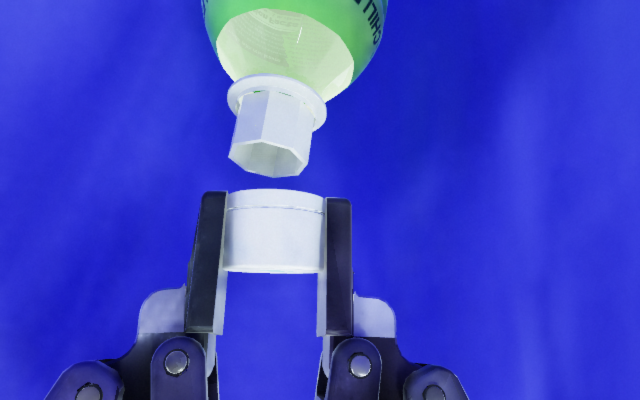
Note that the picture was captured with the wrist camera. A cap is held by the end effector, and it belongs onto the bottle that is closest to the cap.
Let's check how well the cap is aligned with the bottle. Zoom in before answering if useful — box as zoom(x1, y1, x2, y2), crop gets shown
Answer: zoom(190, 60, 400, 270)
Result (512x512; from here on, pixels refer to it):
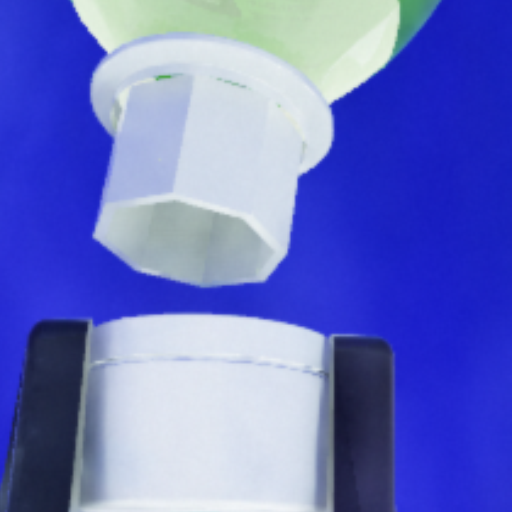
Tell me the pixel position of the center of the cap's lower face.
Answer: (212, 341)
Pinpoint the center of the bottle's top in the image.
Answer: (189, 244)
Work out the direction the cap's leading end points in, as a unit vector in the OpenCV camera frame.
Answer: [0.02, -0.98, 0.22]
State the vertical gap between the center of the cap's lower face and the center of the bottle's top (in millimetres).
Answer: 12.6
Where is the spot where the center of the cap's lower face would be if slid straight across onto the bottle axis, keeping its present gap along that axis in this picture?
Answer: (173, 336)
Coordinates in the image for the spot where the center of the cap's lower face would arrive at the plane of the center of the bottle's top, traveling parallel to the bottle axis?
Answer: (227, 249)
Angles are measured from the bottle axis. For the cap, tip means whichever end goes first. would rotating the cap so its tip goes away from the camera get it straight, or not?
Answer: yes
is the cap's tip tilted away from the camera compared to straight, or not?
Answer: no
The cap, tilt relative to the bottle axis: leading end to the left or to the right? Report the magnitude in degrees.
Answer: 7° left
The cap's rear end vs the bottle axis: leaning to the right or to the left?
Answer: right
